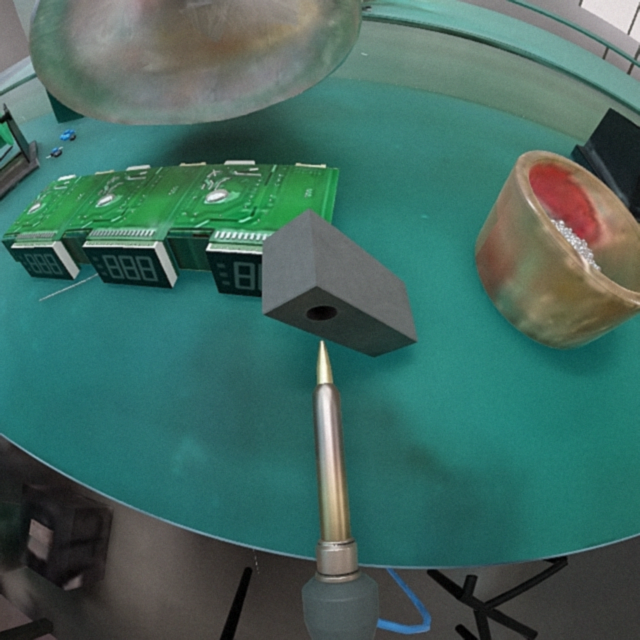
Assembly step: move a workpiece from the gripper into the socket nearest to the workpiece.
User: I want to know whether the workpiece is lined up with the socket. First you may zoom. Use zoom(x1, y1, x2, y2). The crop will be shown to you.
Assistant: zoom(240, 270, 380, 410)
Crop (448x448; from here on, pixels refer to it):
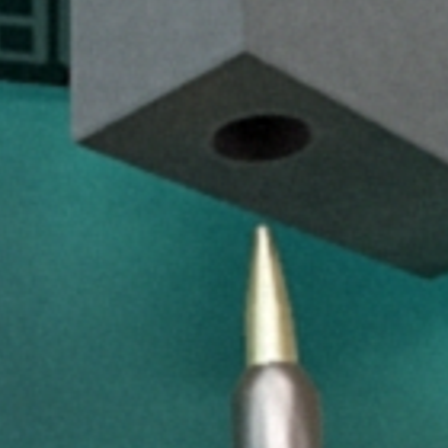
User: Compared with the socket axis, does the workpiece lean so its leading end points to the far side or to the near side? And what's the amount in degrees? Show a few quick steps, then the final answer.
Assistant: If it were straight, the workpiece would be seen about 67° from end-on
It's seen about 67° from end-on
Its tail end leans 67 - 67 = 0°
So: 0 deg
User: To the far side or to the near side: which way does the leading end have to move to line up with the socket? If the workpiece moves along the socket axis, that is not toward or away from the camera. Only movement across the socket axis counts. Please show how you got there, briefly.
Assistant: Leading end at (262, 224), socket at (261, 139)
Gap along the axis ≈ 6.2 mm
Pushed straight in, it lands at (256, 163)
Its miss has a component of 23.7 px to the far side
Scale that way ≈ 4.87 px/mm
Offset = 23.7 / 4.87 = 4.9 mm
So: Near side
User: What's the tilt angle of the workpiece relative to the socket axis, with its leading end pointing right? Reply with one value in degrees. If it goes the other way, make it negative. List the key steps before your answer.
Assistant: Leading end at (262, 224)
10 mm back along its center line: (269, 328)
If it were straight, that would be at (271, 328)
The difference has a component of 2.3 px left
At about 11.36 px/mm, that's 2.3 / 11.36 = 0.2 mm
Its tail end leans asin(0.2 / 10) = 1° that way, so its leading end points right
So: +1
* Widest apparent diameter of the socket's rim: 102 px
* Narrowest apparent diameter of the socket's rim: 47 px
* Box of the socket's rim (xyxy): [210, 114, 312, 161]
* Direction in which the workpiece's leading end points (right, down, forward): [-0.06, -0.89, 0.45]
